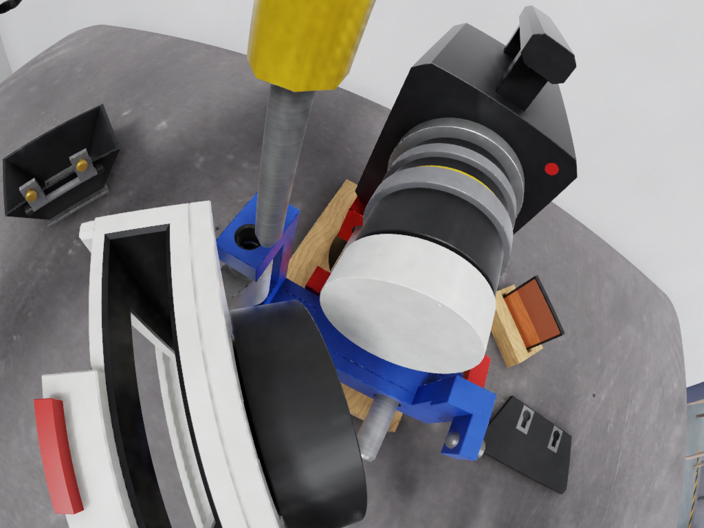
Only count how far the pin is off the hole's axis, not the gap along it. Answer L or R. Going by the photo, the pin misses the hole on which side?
R
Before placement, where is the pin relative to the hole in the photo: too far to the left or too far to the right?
It's too far to the right.
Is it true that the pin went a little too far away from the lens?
No
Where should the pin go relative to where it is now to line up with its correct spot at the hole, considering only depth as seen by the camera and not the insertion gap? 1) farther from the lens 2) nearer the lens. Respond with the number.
1
